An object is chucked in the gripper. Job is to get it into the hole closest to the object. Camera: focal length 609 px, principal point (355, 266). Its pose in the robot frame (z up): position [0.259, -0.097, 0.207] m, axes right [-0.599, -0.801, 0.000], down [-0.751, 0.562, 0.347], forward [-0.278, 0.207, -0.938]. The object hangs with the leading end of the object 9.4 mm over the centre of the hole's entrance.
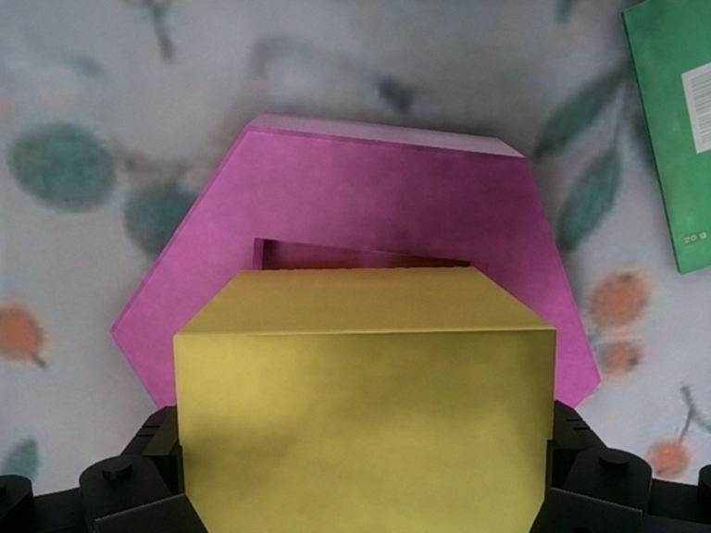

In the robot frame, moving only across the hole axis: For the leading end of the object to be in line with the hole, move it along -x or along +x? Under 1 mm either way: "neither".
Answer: +x
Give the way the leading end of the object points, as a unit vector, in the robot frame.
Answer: [-0.15, 0.12, -0.98]
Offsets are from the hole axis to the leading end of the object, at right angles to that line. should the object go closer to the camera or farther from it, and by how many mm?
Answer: closer to the camera, 3.9 mm
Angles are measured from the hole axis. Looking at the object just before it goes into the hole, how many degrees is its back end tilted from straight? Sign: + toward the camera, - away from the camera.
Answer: +11°
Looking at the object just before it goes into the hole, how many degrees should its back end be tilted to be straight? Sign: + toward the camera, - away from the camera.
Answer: -11°
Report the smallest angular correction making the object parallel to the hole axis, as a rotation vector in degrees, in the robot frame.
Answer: [-7, -8, 0]
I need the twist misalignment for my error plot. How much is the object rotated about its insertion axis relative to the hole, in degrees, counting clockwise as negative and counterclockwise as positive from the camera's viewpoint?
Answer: 7°
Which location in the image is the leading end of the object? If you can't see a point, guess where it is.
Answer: (360, 384)
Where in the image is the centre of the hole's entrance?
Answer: (359, 357)
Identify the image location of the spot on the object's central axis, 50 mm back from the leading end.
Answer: (363, 464)
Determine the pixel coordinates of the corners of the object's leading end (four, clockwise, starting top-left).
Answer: (240, 270), (476, 266), (472, 491), (250, 494)
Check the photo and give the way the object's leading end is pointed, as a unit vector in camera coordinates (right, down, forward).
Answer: [-0.01, -0.16, 0.99]
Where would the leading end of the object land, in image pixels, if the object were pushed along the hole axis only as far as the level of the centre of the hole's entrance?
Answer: (360, 368)
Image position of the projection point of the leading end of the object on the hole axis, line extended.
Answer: (359, 373)
